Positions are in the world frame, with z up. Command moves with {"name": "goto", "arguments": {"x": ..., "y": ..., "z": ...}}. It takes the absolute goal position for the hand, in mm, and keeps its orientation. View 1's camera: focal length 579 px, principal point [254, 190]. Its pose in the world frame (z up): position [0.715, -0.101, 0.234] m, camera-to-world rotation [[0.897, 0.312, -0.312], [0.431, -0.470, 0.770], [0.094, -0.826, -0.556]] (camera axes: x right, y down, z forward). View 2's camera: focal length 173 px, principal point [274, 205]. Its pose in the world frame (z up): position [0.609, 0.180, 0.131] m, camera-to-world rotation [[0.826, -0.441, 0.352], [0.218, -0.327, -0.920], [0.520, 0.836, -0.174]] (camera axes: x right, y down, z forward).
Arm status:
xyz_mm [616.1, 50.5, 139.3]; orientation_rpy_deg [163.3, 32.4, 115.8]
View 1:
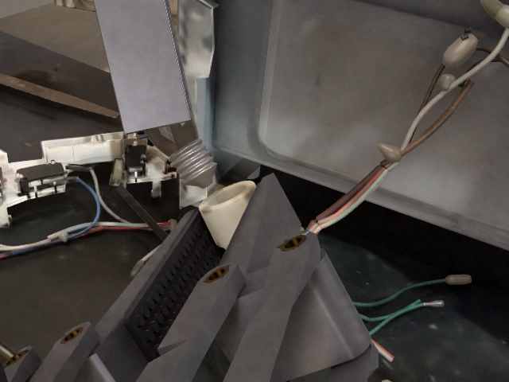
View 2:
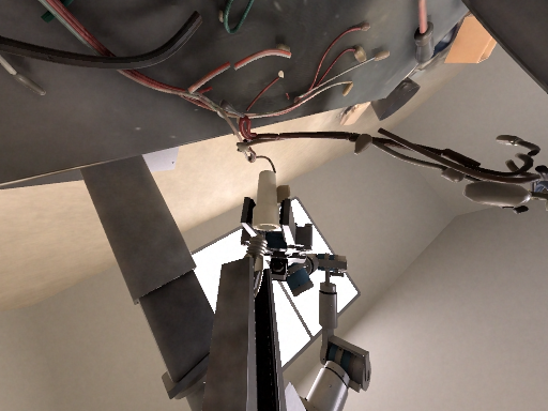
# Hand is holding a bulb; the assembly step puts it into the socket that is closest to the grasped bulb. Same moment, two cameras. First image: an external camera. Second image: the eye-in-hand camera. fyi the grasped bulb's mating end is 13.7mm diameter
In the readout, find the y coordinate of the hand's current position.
50.5 mm

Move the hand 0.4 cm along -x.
{"name": "goto", "arguments": {"x": 612.1, "y": 50.5, "z": 139.3}}
